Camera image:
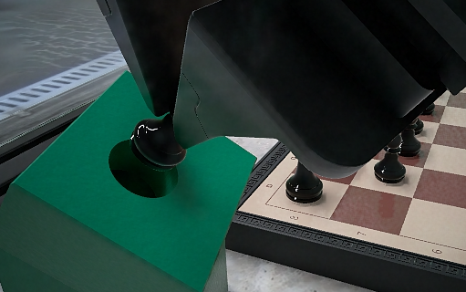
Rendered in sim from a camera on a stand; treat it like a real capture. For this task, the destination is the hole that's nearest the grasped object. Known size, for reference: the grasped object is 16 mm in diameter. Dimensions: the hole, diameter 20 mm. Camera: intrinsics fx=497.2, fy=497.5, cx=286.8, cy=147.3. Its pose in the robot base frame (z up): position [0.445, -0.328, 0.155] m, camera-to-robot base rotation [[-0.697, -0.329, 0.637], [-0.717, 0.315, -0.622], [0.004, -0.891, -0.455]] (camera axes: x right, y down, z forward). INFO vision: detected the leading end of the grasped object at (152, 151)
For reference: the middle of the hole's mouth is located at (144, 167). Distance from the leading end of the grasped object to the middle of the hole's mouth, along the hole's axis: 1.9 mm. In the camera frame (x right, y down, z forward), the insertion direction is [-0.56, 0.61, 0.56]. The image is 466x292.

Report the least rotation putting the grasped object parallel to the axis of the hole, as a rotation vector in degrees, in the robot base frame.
[-6, 0, -4]

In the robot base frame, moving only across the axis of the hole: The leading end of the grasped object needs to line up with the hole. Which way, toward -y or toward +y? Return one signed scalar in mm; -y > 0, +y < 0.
-3.8

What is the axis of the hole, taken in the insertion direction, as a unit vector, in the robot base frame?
[0.55, 0.24, -0.80]

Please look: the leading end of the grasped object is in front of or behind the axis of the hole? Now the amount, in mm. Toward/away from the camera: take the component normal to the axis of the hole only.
behind, 5.2 mm

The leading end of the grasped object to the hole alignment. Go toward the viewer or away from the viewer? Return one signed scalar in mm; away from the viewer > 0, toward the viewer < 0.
-5.2

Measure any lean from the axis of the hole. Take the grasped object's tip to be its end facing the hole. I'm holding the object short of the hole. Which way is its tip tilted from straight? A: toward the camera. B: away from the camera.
A

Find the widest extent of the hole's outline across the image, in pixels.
74 px

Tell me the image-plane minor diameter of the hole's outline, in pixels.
53 px

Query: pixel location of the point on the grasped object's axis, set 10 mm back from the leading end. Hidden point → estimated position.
(171, 128)

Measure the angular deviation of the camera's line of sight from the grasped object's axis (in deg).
53°

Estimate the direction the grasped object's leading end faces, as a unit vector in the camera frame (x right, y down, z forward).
[-0.64, 0.63, 0.45]

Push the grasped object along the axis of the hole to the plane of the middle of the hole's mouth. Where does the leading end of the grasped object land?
(150, 155)
